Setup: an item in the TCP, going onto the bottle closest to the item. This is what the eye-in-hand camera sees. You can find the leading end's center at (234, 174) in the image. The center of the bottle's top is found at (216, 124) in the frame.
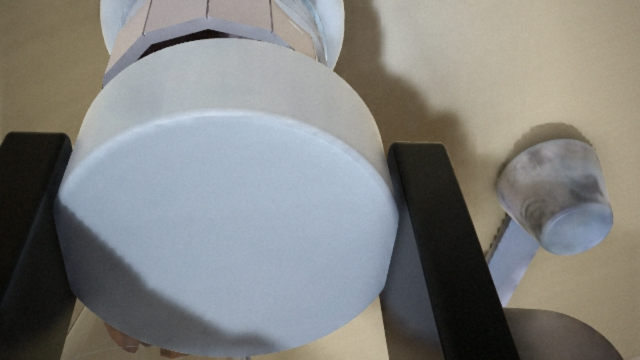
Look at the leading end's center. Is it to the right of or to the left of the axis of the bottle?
Right

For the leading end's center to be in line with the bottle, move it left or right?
Left

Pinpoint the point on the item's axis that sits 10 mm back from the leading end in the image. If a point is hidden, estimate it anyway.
(232, 220)

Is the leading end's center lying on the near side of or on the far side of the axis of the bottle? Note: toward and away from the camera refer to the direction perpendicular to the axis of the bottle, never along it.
Near side

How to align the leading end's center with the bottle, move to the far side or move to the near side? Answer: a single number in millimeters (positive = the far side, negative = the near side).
2

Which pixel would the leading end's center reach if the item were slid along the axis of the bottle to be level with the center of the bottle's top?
(235, 117)

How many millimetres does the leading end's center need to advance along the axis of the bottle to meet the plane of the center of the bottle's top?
15 mm

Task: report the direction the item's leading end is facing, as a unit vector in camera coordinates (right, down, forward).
[-0.08, -0.63, 0.77]

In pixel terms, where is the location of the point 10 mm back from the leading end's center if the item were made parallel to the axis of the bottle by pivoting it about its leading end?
(234, 220)

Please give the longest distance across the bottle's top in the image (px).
232

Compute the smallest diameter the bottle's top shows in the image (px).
189
